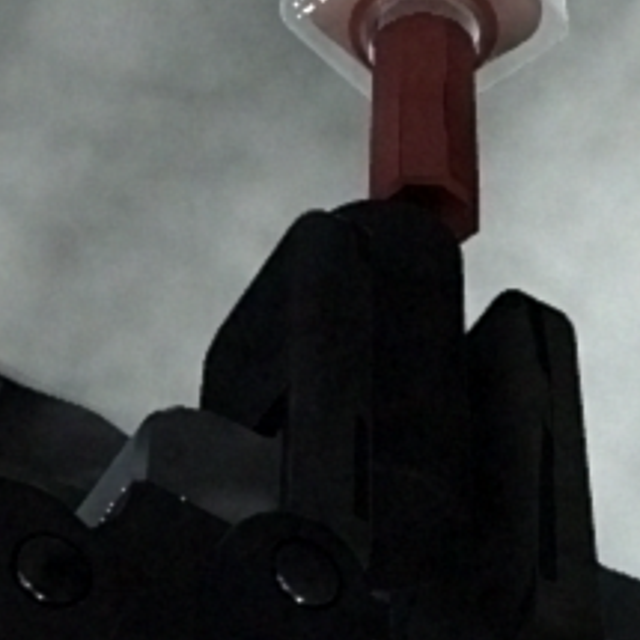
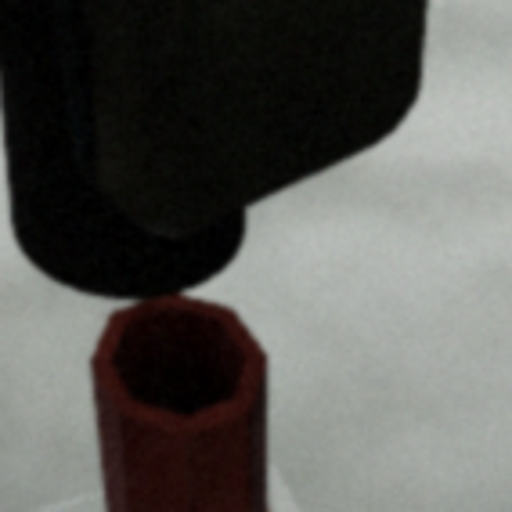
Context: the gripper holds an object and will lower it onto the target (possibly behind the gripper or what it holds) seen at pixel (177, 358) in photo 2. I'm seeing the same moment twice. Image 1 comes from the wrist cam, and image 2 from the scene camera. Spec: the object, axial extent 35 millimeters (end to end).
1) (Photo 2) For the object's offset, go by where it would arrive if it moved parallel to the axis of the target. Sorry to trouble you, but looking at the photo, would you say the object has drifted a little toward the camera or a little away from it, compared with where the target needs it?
away
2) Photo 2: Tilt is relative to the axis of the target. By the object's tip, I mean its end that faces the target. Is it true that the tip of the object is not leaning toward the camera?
No
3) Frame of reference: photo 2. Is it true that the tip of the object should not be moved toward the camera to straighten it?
Yes
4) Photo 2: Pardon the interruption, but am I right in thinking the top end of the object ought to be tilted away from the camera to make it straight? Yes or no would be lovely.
No
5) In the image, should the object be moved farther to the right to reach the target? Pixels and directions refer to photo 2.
Yes
